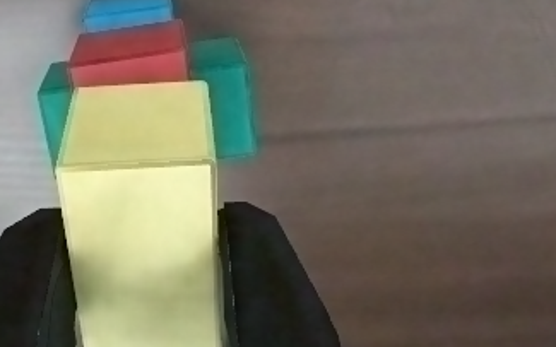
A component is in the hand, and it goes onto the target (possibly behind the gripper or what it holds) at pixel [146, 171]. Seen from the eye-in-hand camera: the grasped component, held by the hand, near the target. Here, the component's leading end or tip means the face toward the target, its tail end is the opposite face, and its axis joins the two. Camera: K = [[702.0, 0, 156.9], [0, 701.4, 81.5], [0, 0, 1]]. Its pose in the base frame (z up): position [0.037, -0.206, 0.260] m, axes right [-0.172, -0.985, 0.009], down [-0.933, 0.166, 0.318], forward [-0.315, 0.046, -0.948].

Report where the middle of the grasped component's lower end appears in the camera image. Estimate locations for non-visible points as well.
(148, 197)
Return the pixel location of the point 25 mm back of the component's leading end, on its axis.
(147, 278)
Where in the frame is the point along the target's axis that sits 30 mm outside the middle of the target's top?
(145, 235)
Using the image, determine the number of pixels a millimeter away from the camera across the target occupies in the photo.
3.7
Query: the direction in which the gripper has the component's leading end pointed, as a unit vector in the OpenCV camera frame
[-0.01, -0.50, 0.87]
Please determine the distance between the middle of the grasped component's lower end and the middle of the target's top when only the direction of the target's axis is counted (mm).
13.5 mm
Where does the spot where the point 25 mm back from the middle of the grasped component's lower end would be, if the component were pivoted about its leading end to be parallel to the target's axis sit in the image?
(148, 258)
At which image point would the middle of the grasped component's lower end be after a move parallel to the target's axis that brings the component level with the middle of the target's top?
(148, 172)
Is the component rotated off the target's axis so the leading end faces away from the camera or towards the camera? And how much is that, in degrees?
Towards, 11 deg
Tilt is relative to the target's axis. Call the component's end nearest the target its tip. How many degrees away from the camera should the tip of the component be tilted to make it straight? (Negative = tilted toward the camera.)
11°
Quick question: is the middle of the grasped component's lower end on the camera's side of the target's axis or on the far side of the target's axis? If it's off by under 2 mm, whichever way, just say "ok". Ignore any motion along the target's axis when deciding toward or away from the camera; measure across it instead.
ok
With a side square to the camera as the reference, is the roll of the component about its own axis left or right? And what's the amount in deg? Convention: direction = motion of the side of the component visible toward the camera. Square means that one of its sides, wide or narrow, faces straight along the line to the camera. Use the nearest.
Left, 4 deg
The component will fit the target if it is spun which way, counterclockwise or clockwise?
counterclockwise
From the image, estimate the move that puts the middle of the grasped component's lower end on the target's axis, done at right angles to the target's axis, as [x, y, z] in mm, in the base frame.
[0.2, 0.7, 0.0]
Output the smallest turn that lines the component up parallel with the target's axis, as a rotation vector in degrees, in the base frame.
[2, 11, 0]
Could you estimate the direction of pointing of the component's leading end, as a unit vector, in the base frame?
[0.19, -0.04, -0.98]
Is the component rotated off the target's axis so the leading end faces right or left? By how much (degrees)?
0 deg
